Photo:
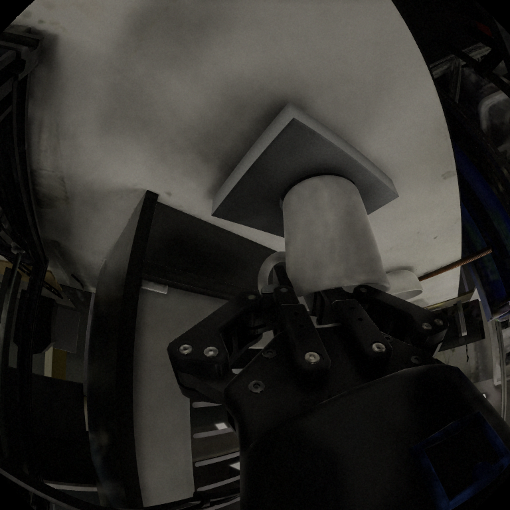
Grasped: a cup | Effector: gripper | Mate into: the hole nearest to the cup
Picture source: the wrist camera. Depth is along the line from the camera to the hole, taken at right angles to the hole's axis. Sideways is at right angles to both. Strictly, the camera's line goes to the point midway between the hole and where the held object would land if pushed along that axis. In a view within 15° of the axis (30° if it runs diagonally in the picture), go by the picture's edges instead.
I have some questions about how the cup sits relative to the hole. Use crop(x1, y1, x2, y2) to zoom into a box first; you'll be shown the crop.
crop(220, 120, 410, 310)
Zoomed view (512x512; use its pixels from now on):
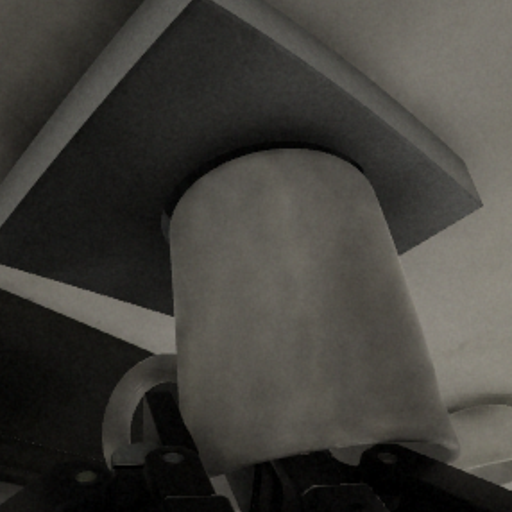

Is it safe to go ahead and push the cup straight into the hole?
Not yet. Move the cup 5.1 mm away from the camera. Then slide it straight in.
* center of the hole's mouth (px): (269, 217)
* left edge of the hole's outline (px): (165, 239)
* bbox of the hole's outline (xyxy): [161, 141, 373, 276]
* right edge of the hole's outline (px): (374, 197)
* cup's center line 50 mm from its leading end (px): (302, 364)
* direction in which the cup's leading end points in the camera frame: [-0.03, -0.91, 0.41]
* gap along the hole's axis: 2.2 mm
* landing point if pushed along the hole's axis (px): (270, 207)
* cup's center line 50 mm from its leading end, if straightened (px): (300, 364)
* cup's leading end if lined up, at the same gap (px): (270, 223)
